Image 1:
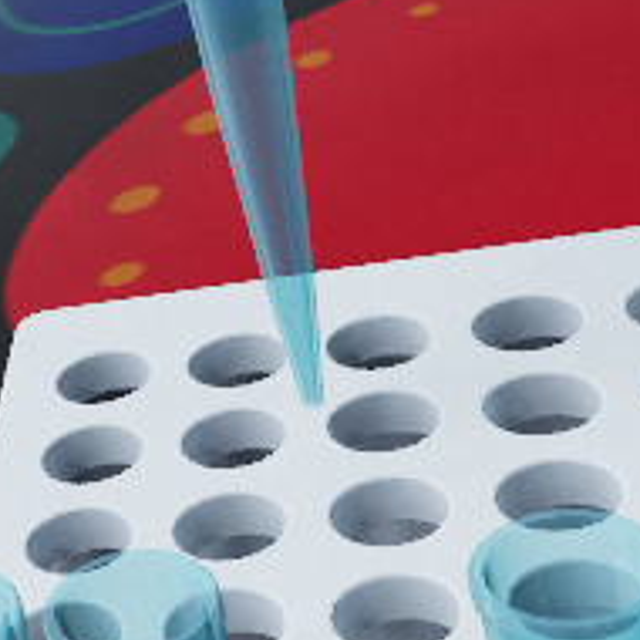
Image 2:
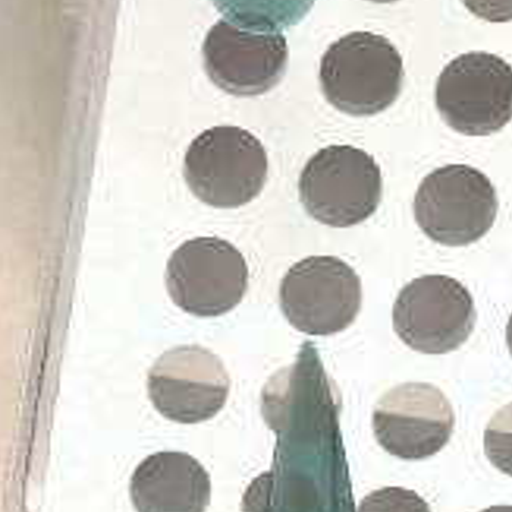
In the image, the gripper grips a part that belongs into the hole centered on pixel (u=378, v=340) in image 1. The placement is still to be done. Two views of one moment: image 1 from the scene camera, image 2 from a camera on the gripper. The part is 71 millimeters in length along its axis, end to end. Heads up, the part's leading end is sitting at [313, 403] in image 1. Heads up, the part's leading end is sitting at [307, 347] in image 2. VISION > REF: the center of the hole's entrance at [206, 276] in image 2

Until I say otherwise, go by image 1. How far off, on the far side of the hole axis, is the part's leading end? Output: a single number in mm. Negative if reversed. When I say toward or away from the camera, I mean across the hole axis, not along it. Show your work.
Image 1: leading end at [313, 403], hole at [378, 340]
Image 2: leading end at [307, 347], hole at [206, 276]
Let g be the gap along the axis, d the offset away from image 1's camera, and s the offset to the right in image 1
s ≈ -5.5 mm
In image 1 it looks -3.6 mm out along the axis: 0.85 g + 0.53 d + 0.01 s = -3.6
In image 2 it looks 9.8 mm across the axis (right is positive): -1.0 d - 0.03 s = 9.8
Solving: g = 1.8 mm, d = -9.6 mm
So: -9.6
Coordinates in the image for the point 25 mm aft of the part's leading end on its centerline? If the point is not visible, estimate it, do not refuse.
[253, 93]
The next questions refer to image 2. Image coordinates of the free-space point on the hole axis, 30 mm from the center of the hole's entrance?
[195, 395]
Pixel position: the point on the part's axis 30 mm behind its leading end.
[309, 461]
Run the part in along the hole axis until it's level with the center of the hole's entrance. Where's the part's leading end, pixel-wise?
[307, 340]
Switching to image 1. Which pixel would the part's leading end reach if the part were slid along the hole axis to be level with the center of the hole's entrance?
[318, 423]
